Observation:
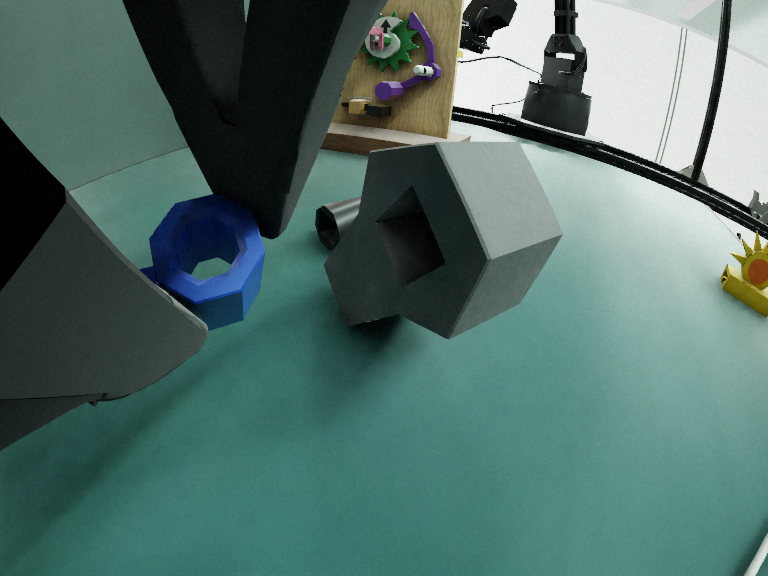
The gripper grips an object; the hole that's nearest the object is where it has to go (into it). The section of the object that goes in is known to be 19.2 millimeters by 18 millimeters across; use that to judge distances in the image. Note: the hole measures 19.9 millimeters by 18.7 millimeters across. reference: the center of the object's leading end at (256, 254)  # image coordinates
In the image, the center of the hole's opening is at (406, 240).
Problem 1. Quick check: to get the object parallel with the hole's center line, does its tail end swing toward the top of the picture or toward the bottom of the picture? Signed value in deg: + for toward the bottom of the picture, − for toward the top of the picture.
1

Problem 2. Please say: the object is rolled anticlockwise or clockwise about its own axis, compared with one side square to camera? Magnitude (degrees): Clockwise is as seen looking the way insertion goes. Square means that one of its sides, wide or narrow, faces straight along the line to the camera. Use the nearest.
23° anticlockwise

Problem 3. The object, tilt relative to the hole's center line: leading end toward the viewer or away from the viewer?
Toward

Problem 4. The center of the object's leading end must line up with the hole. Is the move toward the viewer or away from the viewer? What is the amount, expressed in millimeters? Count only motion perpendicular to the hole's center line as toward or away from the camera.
2.6 mm away

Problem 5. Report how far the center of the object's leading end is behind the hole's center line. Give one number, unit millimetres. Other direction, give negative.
-2.6

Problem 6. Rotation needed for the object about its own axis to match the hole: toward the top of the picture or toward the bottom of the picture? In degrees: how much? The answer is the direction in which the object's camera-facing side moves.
5° down

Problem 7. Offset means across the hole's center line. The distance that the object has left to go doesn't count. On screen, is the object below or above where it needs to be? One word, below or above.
above

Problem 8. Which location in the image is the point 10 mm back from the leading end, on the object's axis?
(205, 268)

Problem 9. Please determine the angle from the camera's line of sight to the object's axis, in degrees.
82

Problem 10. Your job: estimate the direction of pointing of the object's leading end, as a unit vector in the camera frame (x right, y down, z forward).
[0.85, -0.27, 0.45]
